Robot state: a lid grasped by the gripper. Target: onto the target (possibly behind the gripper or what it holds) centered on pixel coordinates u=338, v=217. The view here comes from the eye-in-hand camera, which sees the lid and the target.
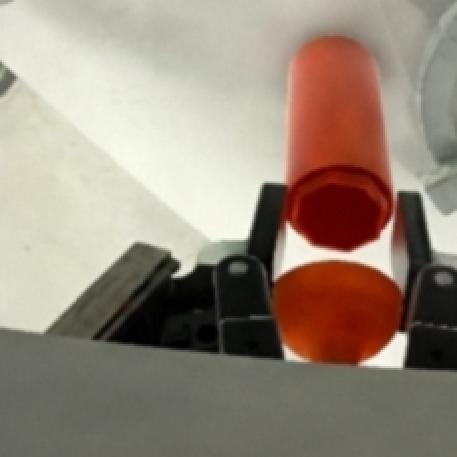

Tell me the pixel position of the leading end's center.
(335, 304)

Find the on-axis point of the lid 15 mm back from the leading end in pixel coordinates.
(333, 352)

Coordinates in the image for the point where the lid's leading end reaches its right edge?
(405, 308)

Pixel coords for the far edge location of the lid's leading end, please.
(333, 345)

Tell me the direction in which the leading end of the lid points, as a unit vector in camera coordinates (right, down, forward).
[0.03, -0.66, 0.75]

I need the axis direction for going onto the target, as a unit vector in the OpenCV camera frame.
[0.03, -0.61, 0.80]

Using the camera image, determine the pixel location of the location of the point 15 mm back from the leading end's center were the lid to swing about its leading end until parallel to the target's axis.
(333, 349)

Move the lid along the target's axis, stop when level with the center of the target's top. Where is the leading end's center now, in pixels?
(342, 201)

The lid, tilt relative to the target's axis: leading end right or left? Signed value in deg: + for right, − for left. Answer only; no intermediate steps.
-0.3

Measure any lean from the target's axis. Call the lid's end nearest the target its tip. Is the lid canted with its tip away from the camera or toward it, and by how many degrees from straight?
Tip toward the camera, 4.3°

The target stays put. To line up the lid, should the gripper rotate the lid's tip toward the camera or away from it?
Rotate the tip 4.3° away from the camera.

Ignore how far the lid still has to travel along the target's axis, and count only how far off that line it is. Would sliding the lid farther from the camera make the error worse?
No
